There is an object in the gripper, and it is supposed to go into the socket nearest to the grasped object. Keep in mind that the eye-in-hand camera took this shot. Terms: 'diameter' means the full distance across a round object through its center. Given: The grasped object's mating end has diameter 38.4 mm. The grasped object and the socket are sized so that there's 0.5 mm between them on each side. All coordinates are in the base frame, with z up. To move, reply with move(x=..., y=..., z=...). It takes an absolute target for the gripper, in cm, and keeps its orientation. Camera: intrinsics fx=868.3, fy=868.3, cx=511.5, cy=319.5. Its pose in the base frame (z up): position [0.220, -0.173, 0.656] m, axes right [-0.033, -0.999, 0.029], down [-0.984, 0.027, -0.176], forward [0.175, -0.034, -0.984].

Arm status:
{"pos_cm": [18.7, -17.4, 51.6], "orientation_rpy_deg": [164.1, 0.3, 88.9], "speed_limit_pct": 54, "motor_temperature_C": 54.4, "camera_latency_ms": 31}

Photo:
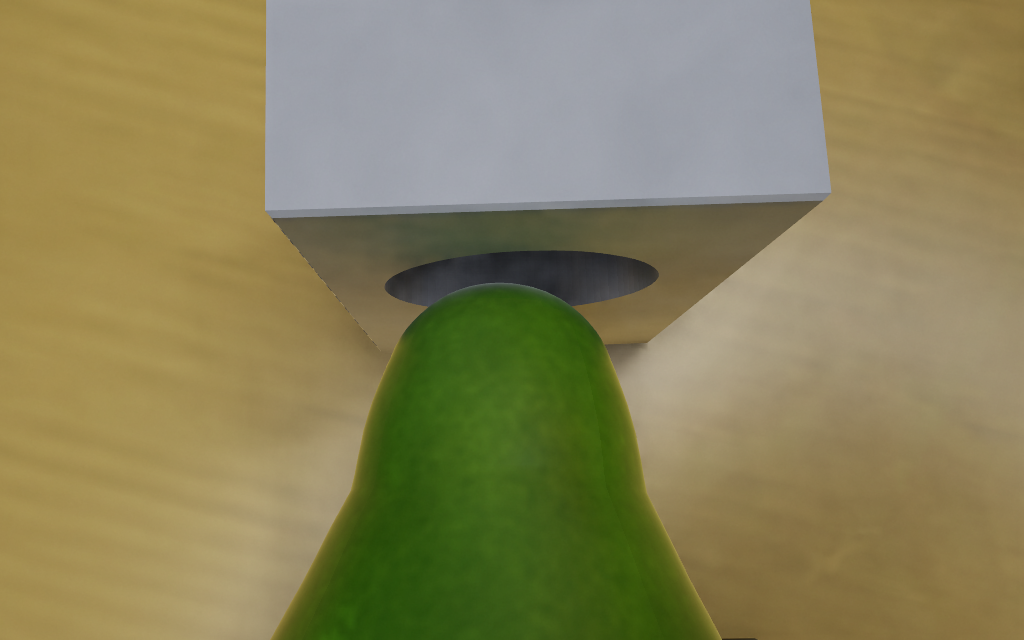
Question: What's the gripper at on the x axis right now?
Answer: 18.7
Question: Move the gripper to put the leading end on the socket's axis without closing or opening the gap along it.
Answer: move(x=18.7, y=-17.7, z=50.9)
